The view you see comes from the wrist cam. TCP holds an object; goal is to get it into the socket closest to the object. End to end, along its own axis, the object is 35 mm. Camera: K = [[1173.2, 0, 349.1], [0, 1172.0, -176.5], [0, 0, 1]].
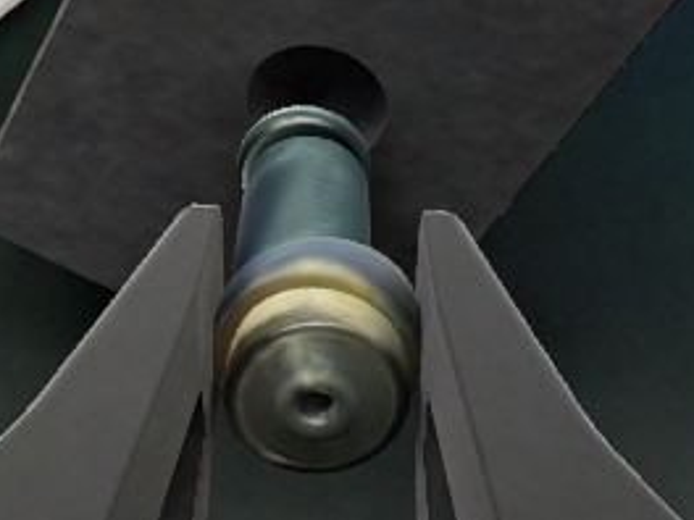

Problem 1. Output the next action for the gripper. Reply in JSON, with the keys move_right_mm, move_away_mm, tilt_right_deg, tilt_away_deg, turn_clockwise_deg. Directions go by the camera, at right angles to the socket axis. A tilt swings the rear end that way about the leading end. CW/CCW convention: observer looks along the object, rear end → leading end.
{"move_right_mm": -0.2, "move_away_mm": -2.5, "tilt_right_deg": -7, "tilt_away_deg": 12, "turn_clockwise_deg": 0}
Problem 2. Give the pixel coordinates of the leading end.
(303, 163)
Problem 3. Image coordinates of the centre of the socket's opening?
(317, 105)
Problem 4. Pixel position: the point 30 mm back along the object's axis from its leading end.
(295, 364)
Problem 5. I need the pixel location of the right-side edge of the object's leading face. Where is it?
(368, 176)
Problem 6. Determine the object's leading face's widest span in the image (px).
133 px
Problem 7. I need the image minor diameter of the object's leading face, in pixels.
117 px
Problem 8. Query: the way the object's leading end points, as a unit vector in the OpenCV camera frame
[-0.01, -0.28, 0.96]
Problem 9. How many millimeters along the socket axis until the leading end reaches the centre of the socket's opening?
6.6 mm
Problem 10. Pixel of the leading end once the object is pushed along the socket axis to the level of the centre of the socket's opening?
(314, 122)
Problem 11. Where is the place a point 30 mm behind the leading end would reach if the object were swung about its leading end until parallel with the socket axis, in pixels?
(240, 407)
